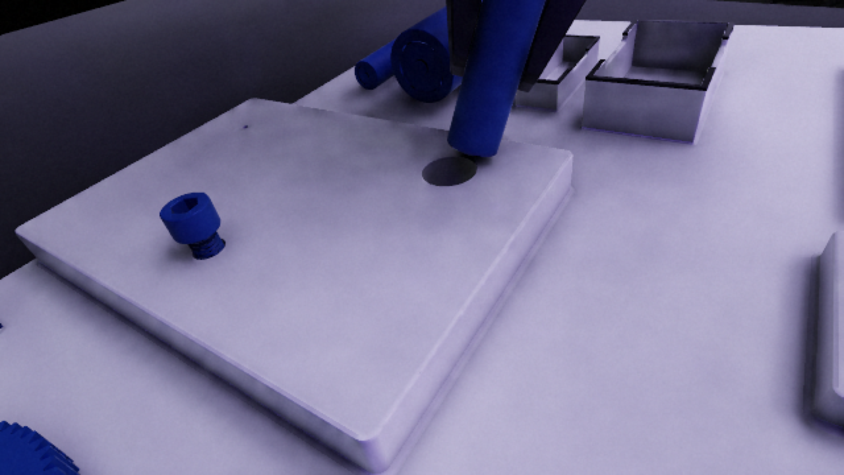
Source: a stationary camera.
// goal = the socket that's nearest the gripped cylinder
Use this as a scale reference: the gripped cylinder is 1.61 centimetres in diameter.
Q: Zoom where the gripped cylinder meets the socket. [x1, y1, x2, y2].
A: [330, 0, 620, 290]
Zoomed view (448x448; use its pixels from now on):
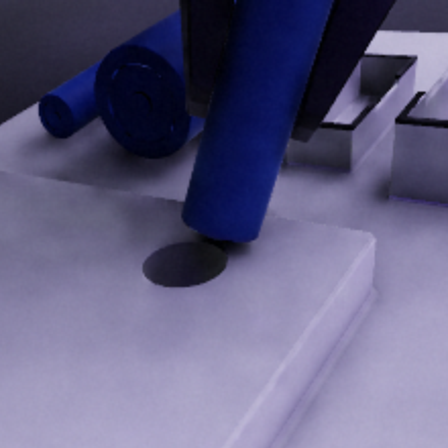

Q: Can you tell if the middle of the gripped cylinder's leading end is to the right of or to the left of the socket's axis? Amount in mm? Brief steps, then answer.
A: Bottom at (219, 227), socket at (184, 263)
Gap along the axis ≈ 3.7 mm
Pushed straight in, it lands at (220, 243)
Its miss has a component of 37.9 px to the right
Scale that way ≈ 4.98 px/mm
Offset = 37.9 / 4.98 = 7.6 mm
Answer: Right, 7.6 mm

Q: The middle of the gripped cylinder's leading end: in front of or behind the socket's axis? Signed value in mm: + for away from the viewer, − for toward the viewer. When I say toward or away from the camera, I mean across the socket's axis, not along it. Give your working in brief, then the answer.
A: Bottom at (219, 227), socket at (184, 263)
Gap along the axis ≈ 3.7 mm
Pushed straight in, it lands at (220, 243)
Its miss has a component of 15.9 px away from the viewer
Scale that way ≈ 2.58 px/mm
Offset = 15.9 / 2.58 = 6.2 mm
Answer: 6.2

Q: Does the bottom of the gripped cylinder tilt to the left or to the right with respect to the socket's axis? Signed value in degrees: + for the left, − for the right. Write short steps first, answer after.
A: Bottom at (219, 227)
30 mm back along its center line: (263, 72)
If it were straight, that would be at (207, 75)
The difference has a component of 57.9 px to the right
At about 5.69 px/mm, that's 57.9 / 5.69 = 10.2 mm
Its top leans asin(10.2 / 30) = 20° that way, so its bottom points to the left
Answer: 20

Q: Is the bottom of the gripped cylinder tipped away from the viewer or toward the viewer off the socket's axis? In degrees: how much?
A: Toward, 9°

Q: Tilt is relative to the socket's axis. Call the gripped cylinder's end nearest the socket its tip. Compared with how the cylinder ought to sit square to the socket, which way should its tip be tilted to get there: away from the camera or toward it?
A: Away from the camera

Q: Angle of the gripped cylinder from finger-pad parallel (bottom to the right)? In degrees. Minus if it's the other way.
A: 0

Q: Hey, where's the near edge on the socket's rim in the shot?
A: (185, 286)

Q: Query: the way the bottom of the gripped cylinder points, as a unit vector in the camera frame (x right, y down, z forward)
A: [-0.21, 0.83, 0.51]
